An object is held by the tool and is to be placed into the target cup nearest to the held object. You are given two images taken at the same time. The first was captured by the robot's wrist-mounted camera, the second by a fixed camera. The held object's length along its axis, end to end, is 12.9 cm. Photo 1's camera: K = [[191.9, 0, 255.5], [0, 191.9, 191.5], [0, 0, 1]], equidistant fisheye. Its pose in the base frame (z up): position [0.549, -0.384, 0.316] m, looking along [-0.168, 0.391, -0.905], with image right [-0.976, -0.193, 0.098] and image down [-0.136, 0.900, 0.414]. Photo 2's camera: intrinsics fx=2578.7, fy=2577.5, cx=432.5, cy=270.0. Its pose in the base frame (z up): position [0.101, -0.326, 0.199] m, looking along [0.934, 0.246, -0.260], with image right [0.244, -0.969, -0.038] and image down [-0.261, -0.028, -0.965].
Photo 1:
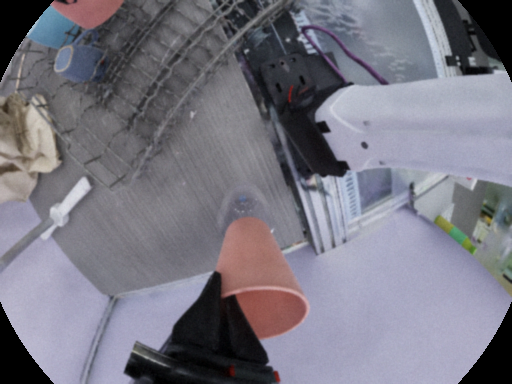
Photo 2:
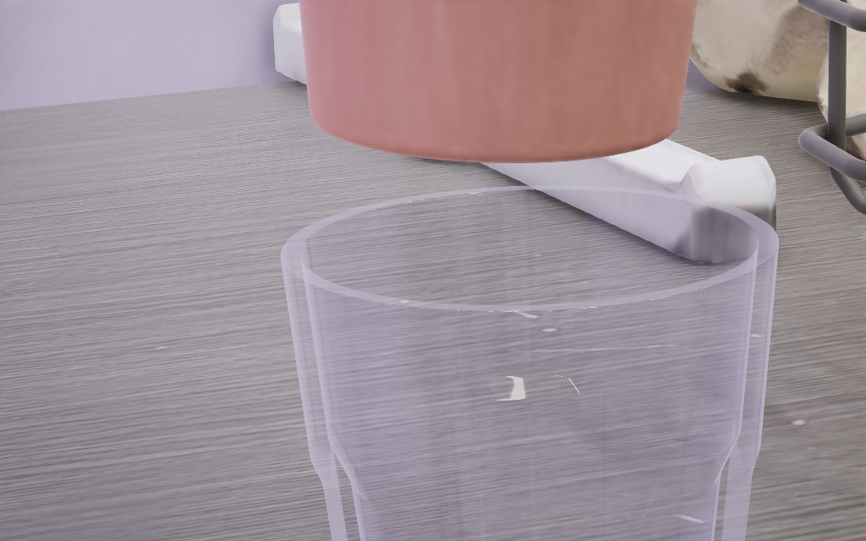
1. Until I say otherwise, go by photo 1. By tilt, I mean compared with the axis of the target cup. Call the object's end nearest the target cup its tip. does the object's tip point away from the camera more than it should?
yes
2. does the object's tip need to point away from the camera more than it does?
no
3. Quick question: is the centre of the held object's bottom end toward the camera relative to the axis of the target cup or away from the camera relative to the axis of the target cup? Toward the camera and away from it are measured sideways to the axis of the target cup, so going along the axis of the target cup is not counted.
Away
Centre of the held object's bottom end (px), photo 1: [248, 235]
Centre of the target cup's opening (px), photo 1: [246, 224]
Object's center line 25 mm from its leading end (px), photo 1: [249, 246]
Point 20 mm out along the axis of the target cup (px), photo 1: [246, 232]
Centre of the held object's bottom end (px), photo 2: [494, 128]
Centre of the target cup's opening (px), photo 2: [528, 242]
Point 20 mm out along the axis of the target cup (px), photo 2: [525, 126]
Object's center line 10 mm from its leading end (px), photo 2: [495, 69]
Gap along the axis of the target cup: 20.0 mm
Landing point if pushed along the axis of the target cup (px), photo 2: [498, 245]
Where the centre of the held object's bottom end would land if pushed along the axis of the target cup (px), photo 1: [247, 227]
